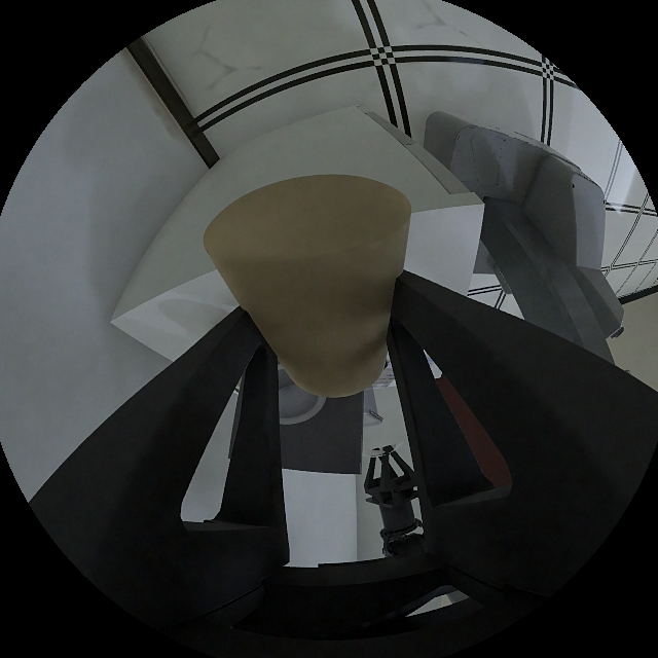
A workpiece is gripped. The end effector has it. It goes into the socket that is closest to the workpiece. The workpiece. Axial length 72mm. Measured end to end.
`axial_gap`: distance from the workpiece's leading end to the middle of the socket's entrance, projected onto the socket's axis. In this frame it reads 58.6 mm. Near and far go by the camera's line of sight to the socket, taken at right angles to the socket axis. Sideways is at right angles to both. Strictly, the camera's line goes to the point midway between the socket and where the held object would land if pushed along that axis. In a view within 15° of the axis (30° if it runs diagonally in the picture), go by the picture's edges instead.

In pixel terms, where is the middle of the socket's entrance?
x=286, y=392
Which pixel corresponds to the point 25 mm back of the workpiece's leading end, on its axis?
x=329, y=329
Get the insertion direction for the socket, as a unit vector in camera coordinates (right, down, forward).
[0.09, 0.51, 0.85]
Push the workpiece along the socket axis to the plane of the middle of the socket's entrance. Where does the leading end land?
x=341, y=395
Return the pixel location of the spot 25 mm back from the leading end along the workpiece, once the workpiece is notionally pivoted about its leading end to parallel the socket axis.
x=330, y=331
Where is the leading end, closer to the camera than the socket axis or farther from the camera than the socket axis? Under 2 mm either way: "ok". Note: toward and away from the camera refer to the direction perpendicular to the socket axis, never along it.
Closer
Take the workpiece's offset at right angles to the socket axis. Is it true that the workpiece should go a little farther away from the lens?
Yes
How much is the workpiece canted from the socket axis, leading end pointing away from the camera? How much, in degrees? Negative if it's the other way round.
-2
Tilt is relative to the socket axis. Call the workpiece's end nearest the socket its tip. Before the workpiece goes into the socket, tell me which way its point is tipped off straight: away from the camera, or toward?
Toward
